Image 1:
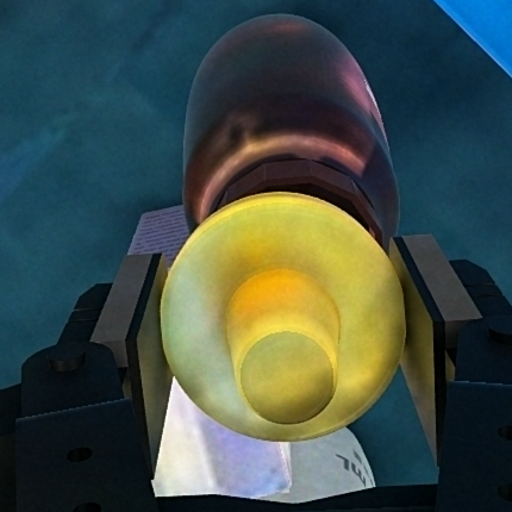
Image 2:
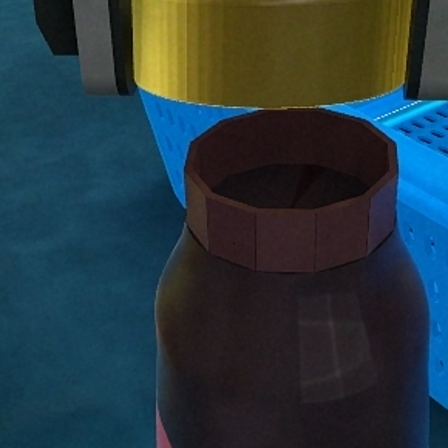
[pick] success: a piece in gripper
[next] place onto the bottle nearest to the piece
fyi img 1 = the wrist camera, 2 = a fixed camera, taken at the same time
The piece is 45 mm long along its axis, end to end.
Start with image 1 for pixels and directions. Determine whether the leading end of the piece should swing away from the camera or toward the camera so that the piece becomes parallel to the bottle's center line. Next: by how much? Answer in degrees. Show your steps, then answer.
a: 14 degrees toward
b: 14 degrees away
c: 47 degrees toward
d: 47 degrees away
If it were straight, the piece would be seen about 26° from end-on
It's seen about 12° from end-on
Its tail end leans 26 - 12 = 14° toward the camera, so its leading end points away from the camera
Answer: a
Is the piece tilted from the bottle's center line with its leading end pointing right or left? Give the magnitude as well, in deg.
Left, 1 degree
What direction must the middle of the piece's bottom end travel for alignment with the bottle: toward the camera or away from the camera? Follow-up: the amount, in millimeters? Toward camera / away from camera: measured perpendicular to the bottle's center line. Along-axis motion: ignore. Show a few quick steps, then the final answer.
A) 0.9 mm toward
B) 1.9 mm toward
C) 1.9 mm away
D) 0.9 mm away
Image 1: leading end at (280, 303), bottle at (295, 259)
Image 2: leading end at (267, 77), bottle at (290, 156)
Let g be the gap along the axis, d the offset away from image 1's camera, and s the offset to the right in image 1
s ≈ -3.4 mm
In image 1 it looks 7.6 mm out along the axis: 0.4 g + 0.92 d + 0.02 s = 7.6
In image 2 it looks 11.9 mm out along the axis: 0.86 g - 0.51 d - 0.03 s = 11.9
Solving: g = 14.8 mm, d = 1.9 mm
Answer: B
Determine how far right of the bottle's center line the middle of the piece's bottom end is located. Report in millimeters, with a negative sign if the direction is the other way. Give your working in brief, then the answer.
Leading end at (280, 303), bottle at (295, 259)
Gap along the axis ≈ 14.8 mm
Pushed straight on, it lands at (278, 269)
Its miss has a component of 17.7 px left
Scale that way ≈ 5.2 px/mm
Offset = 17.7 / 5.2 = 3.4 mm
Answer: -3.4
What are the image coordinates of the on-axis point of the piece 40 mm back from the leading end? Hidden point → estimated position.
(286, 367)
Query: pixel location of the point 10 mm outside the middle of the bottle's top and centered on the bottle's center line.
(297, 281)
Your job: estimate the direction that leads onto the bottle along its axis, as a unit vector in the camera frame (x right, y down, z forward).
[0.07, -0.30, 0.95]
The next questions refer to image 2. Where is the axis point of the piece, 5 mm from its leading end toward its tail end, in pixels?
(268, 43)
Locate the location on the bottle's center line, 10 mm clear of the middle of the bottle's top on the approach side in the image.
(290, 100)
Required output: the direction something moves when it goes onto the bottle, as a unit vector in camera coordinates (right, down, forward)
[0.10, 0.79, 0.60]
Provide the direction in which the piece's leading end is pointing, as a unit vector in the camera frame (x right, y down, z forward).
[0.03, 0.92, 0.40]
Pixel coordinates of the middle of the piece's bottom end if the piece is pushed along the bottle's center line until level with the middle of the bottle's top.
(267, 162)
